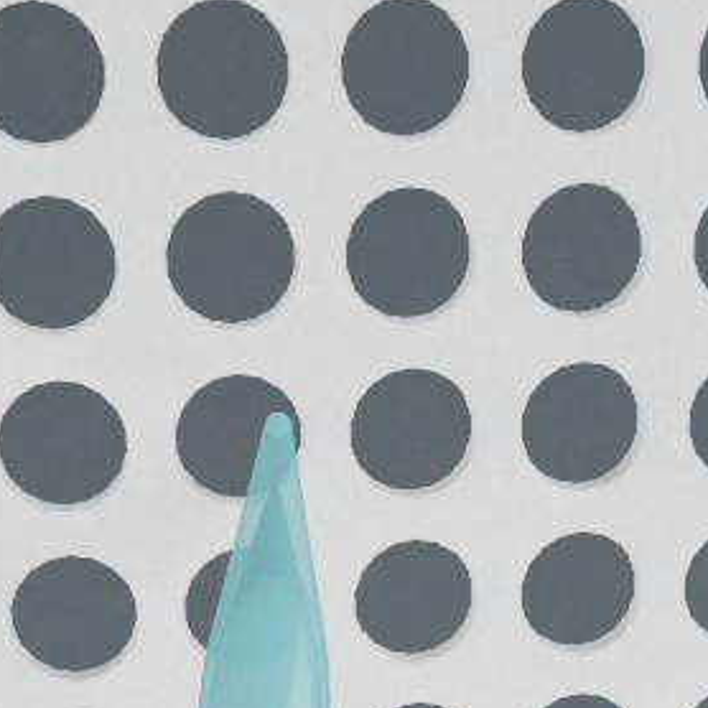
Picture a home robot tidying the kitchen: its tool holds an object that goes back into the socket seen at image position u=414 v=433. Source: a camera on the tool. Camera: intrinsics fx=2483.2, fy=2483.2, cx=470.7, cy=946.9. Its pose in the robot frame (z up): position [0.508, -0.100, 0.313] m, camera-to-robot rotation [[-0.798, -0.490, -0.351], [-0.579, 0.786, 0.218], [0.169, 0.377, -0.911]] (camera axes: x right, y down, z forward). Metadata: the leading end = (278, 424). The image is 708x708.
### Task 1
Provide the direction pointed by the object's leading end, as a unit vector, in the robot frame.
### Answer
[0.02, -0.23, -0.97]
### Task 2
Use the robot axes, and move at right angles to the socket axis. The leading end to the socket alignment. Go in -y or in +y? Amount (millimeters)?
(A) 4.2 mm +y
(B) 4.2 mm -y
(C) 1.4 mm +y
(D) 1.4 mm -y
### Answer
B
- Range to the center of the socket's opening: 15.5 cm
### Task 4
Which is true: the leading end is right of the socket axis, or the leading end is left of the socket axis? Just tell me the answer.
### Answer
Left
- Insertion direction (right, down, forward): [-0.17, -0.38, 0.91]
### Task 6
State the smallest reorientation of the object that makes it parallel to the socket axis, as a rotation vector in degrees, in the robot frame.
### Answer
[13, 1, 0]
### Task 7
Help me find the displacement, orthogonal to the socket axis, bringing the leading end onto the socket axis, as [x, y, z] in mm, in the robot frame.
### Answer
[-7.2, -4.2, 0.0]
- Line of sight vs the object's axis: 22 degrees
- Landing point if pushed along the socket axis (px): (277, 423)
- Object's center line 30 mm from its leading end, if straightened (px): (337, 537)
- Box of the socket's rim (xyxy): [350, 368, 476, 496]
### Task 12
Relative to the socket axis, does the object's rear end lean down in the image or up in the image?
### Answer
Down
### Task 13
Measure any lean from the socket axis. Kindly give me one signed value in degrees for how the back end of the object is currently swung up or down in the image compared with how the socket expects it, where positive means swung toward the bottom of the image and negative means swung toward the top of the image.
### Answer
+11°
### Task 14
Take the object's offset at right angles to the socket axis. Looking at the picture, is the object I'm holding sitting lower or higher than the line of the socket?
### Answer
higher
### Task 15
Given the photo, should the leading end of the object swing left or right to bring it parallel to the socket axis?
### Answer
Left
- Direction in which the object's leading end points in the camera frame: [-0.05, -0.55, 0.83]
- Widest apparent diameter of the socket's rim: 128 px
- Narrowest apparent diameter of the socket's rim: 123 px
